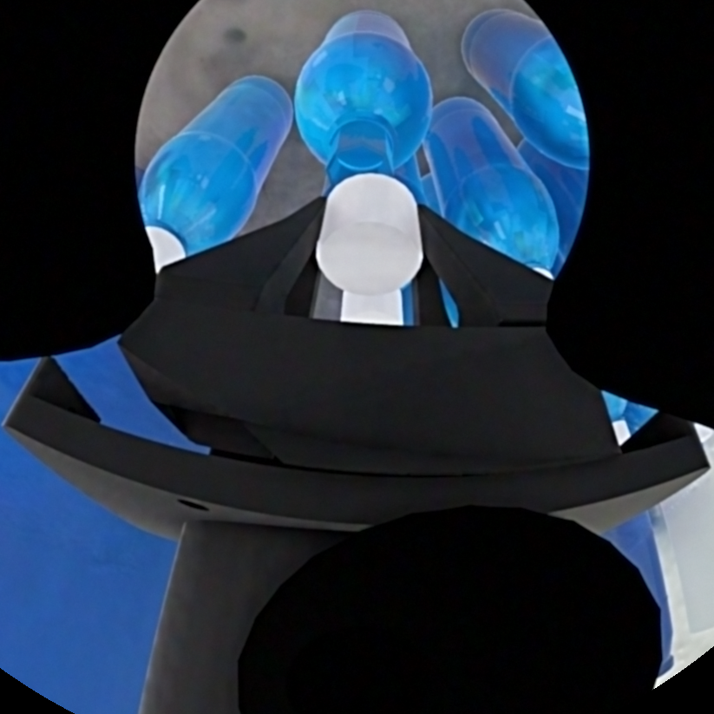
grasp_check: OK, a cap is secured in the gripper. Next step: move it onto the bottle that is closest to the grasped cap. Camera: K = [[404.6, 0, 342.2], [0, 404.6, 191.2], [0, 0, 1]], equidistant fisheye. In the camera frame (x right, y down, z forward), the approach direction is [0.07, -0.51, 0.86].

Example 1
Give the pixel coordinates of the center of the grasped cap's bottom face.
(371, 214)

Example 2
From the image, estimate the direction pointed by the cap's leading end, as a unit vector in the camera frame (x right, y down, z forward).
[0.08, -0.52, 0.85]

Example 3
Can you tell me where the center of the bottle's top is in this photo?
(359, 173)

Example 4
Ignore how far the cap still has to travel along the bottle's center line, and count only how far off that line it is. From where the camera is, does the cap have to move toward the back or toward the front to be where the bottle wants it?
front

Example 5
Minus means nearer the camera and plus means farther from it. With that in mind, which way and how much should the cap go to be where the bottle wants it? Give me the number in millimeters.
-4.8 mm

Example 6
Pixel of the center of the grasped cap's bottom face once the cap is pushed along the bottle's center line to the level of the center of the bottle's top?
(371, 185)

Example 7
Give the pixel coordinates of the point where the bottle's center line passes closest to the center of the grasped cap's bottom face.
(357, 201)

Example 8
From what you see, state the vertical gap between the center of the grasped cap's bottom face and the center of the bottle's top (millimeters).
19.4 mm

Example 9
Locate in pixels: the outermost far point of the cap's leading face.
(369, 249)

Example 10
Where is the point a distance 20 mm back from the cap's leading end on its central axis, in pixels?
(369, 252)
